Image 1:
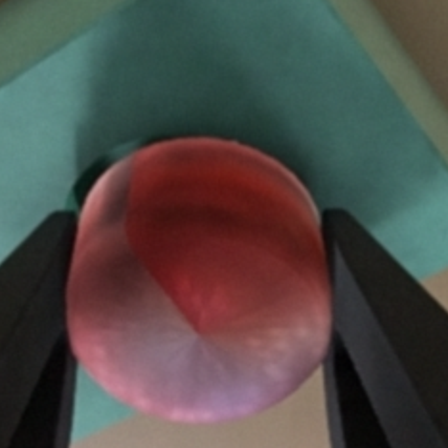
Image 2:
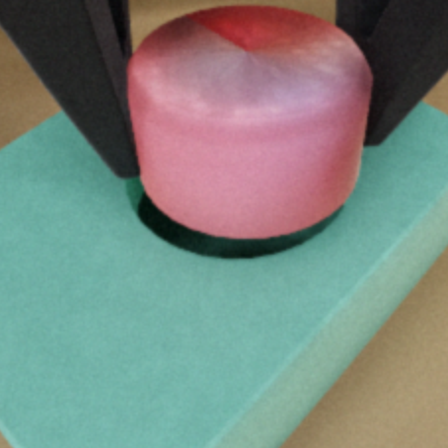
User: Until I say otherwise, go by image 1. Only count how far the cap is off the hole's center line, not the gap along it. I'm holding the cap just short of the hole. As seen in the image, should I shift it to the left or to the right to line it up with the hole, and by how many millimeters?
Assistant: To the left, 1.7 mm
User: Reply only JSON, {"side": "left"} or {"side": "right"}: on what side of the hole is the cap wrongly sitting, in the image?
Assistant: {"side": "right"}
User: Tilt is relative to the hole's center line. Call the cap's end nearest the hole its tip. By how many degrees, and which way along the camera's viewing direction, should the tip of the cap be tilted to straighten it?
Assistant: 4° toward the camera
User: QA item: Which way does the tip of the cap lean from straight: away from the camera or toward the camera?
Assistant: The tip leans 4° away from the camera.
